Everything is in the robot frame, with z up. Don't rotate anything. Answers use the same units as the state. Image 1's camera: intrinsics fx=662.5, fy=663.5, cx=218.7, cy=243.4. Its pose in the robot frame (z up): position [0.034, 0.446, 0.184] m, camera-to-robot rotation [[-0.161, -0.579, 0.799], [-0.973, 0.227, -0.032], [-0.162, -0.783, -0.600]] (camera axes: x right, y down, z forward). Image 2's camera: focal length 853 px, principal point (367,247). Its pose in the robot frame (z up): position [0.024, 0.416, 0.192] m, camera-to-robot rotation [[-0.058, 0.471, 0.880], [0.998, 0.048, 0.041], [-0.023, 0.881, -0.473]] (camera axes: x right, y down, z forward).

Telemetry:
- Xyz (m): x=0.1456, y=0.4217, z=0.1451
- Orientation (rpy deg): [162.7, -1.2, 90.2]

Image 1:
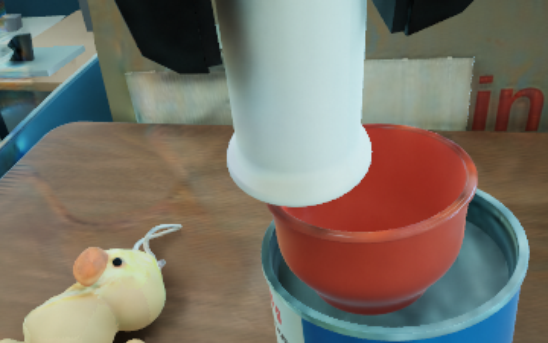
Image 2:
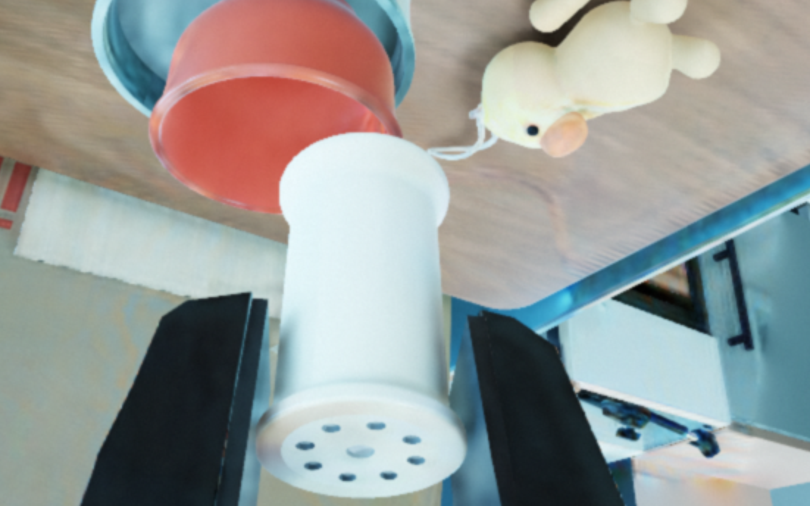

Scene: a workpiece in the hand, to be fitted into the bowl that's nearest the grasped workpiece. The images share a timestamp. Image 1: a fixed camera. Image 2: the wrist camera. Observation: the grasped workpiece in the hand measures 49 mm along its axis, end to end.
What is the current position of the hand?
x=0.1456, y=0.4217, z=0.1451

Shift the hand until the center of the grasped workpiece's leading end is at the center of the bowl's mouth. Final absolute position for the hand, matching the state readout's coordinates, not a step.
x=0.1518, y=0.4056, z=0.1330
